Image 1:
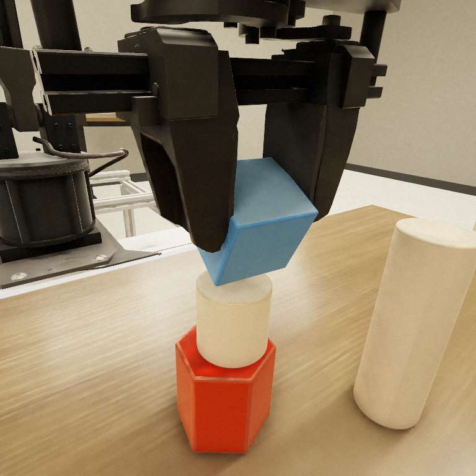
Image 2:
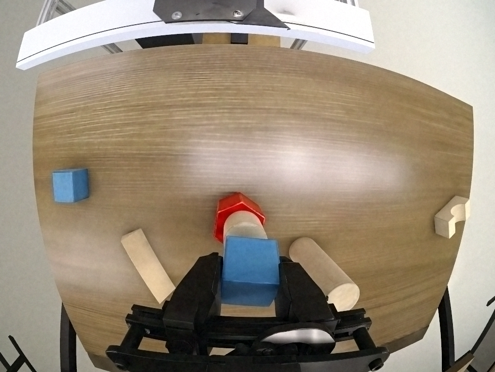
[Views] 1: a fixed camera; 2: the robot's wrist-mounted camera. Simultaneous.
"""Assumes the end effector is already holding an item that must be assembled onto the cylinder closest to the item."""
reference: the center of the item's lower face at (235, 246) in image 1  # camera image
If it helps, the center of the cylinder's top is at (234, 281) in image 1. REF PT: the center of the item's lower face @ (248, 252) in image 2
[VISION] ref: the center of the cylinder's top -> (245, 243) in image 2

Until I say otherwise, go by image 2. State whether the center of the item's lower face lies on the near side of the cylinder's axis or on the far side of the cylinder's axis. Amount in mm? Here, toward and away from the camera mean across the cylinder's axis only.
0.3 mm to the near side
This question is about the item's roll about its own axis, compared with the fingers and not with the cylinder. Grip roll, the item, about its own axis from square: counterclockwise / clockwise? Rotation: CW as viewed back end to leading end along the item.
clockwise
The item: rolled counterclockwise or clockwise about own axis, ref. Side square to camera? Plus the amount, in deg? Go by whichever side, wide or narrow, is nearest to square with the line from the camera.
9° clockwise
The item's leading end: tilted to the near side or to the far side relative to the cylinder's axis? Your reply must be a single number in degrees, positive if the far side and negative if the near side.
-26
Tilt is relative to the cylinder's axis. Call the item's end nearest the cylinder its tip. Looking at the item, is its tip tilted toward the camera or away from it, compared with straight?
toward
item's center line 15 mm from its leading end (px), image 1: (246, 218)
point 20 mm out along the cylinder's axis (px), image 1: (235, 233)
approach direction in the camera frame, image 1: [-0.03, 0.92, 0.39]
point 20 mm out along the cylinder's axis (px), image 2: (248, 257)
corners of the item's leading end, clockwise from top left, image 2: (225, 234), (277, 239), (267, 267), (222, 262)
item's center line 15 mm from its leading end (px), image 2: (248, 273)
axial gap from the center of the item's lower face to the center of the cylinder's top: 14.3 mm
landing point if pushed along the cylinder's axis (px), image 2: (246, 242)
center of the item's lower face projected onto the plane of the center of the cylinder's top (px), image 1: (234, 280)
